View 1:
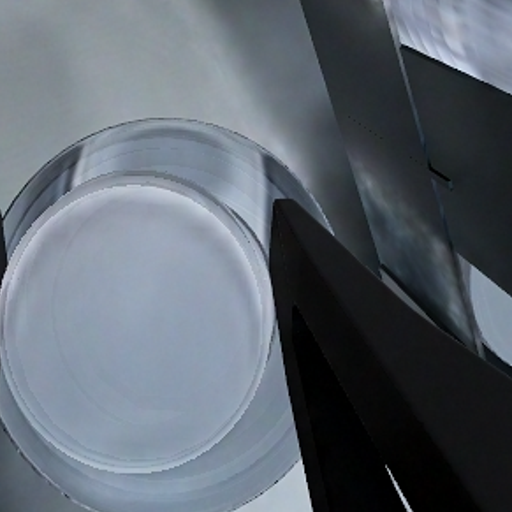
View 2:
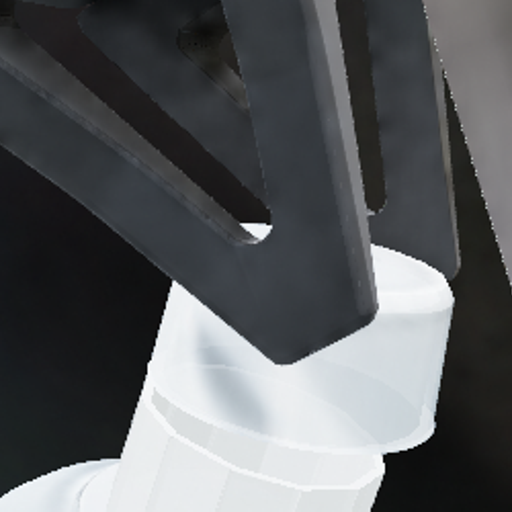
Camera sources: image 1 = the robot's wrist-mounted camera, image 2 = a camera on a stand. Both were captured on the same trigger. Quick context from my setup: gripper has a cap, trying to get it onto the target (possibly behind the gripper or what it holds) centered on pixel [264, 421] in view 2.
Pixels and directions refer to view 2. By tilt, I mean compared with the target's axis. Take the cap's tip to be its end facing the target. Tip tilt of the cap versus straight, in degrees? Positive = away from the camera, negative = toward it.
-2°
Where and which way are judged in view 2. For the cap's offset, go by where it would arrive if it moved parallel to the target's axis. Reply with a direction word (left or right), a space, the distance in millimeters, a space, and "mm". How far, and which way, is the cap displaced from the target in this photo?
right 2 mm
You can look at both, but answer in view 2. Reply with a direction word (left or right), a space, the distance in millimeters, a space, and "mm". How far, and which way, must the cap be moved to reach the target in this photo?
left 2 mm
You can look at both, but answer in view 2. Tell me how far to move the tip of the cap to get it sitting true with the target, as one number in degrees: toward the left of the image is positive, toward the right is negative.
8°
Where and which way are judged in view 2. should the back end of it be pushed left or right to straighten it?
right
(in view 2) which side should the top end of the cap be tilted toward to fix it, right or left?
right
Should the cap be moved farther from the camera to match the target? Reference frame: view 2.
No
